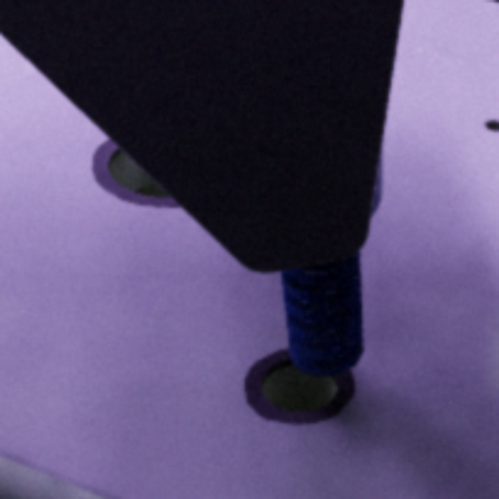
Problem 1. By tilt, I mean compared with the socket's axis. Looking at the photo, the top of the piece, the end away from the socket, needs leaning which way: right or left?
right
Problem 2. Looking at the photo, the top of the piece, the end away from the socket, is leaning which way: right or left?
left
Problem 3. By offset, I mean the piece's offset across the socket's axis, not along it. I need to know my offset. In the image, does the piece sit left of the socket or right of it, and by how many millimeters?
Right of it, 3.1 mm
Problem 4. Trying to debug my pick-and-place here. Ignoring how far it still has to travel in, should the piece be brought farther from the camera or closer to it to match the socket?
Closer
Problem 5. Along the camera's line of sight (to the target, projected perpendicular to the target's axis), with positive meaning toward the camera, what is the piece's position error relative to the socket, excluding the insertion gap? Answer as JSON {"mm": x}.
{"mm": -0.8}
